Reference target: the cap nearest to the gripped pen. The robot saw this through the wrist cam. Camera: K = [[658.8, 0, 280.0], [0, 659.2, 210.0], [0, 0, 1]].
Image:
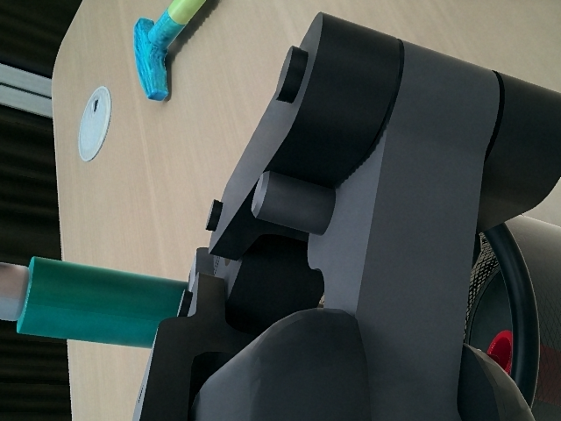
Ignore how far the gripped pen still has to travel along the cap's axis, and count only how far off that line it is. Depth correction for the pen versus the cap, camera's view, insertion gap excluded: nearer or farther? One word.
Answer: farther
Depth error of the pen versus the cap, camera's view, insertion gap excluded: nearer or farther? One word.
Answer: nearer
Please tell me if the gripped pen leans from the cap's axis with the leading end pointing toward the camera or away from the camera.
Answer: away
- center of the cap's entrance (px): (498, 357)
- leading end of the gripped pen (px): (497, 361)
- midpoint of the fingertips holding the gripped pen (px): (225, 320)
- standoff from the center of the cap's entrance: 3.5 mm
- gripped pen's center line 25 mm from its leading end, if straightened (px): (416, 332)
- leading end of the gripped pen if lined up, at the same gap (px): (488, 353)
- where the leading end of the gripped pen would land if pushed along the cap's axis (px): (508, 365)
